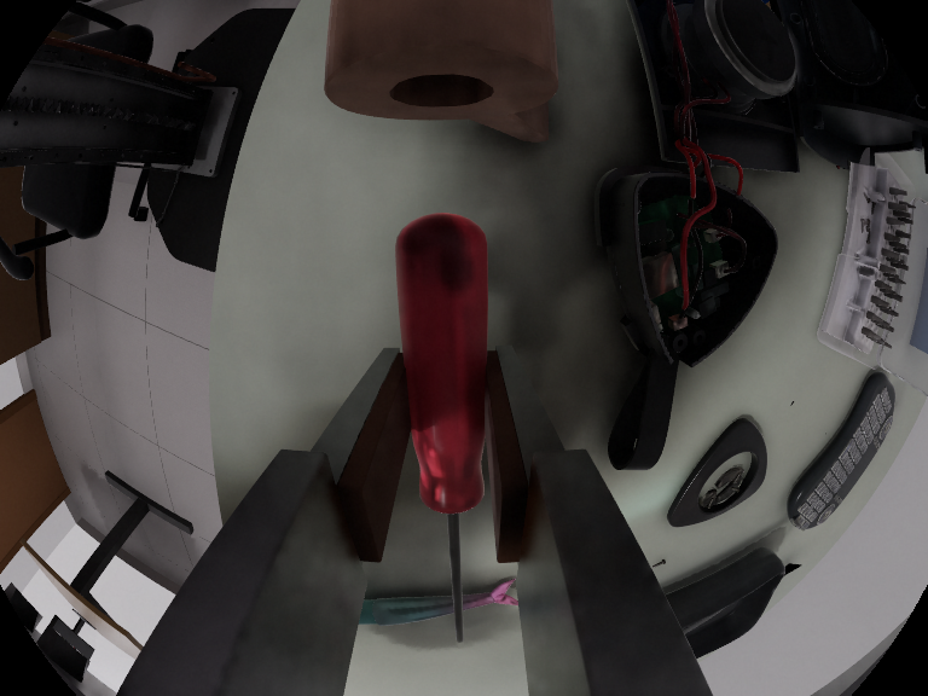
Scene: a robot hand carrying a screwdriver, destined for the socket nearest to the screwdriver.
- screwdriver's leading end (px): (440, 212)
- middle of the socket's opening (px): (441, 92)
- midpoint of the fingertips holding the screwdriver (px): (448, 380)
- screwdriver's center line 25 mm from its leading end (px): (444, 336)
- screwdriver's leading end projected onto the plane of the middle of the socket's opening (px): (439, 89)

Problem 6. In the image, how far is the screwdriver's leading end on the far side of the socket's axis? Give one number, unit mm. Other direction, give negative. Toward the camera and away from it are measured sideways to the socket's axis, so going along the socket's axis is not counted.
-2

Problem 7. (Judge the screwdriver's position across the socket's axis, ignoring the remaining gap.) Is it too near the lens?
Yes

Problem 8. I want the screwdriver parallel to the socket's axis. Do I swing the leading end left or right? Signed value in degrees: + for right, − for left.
0

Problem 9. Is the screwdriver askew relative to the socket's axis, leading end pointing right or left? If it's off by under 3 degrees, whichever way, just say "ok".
ok
